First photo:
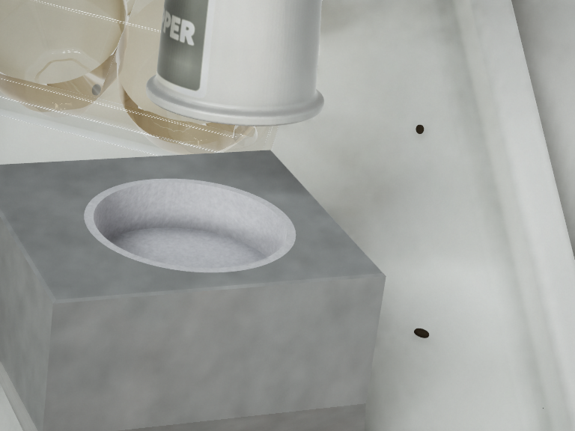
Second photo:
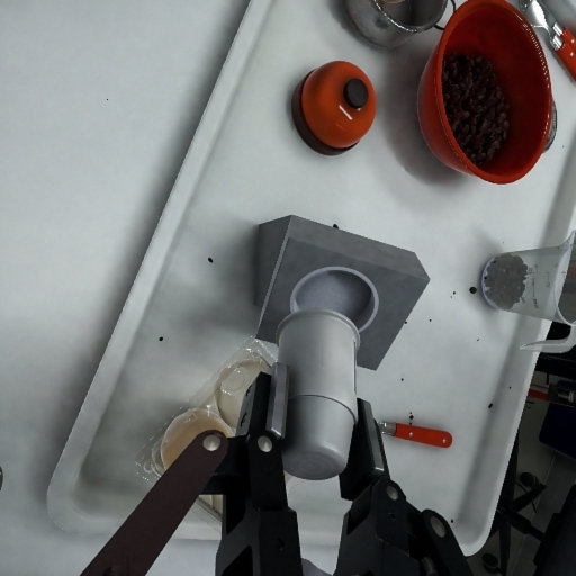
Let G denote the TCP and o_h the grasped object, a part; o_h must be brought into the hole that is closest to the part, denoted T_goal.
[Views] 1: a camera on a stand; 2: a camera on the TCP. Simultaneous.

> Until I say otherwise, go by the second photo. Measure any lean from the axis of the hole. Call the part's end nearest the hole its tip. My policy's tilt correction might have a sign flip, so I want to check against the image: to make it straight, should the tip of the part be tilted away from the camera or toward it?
The tip should be tilted away from the camera.

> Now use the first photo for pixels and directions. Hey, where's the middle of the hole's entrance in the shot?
(190, 223)

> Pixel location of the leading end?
(234, 101)

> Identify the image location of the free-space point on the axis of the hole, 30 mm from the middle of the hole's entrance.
(202, 118)

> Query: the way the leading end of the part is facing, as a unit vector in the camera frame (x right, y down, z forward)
[-0.09, 0.94, 0.33]

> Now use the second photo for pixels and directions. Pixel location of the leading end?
(317, 338)

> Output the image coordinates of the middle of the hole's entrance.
(333, 305)

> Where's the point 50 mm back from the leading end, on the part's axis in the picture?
(313, 419)

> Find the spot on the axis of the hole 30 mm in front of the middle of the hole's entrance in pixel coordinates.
(336, 335)

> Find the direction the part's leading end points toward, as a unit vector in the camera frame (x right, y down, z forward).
[0.11, -0.59, 0.80]

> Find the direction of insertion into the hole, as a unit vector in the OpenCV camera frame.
[0.06, -0.52, 0.85]

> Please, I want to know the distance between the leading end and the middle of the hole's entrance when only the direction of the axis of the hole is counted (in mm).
32.7 mm

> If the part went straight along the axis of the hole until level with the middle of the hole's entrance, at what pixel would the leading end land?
(316, 305)

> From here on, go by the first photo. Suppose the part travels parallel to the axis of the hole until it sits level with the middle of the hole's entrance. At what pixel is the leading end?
(221, 214)
